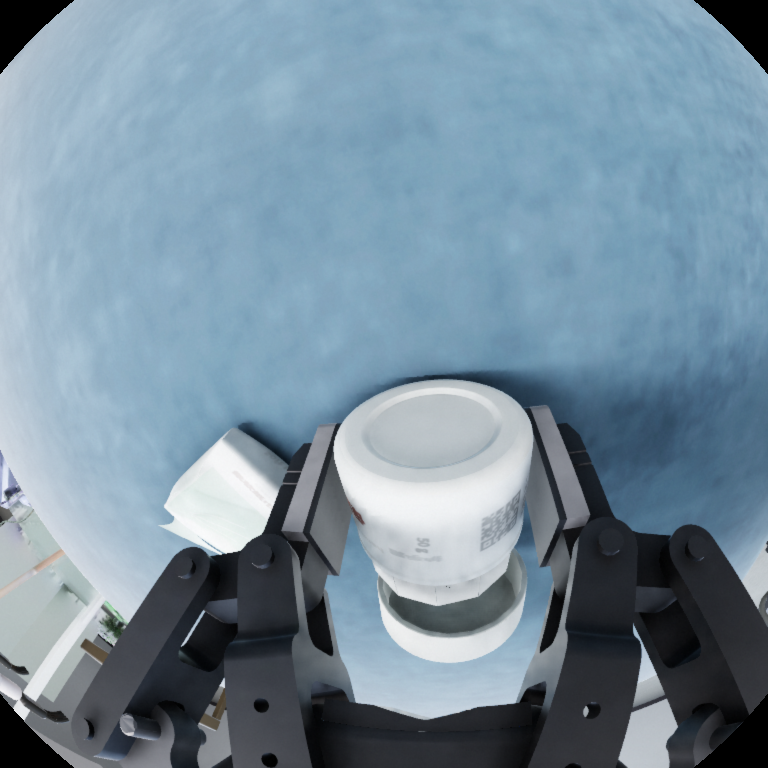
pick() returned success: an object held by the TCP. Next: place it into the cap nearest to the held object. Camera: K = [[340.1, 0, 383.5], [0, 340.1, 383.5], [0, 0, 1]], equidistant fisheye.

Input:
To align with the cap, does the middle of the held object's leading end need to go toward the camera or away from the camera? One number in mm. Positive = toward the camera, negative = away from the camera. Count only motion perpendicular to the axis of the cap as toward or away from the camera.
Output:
3.6

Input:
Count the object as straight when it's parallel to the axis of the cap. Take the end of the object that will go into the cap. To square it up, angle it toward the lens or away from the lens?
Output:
Toward the lens

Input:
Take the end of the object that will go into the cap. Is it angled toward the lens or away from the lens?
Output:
Away from the lens

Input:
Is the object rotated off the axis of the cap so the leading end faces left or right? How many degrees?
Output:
1 degree right
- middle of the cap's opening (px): (452, 574)
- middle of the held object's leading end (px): (442, 543)
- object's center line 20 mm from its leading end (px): (438, 503)
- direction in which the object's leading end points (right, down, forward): [0.16, 0.88, 0.44]
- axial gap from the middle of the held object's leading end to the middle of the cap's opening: 12.9 mm
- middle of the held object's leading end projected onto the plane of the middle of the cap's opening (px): (442, 567)
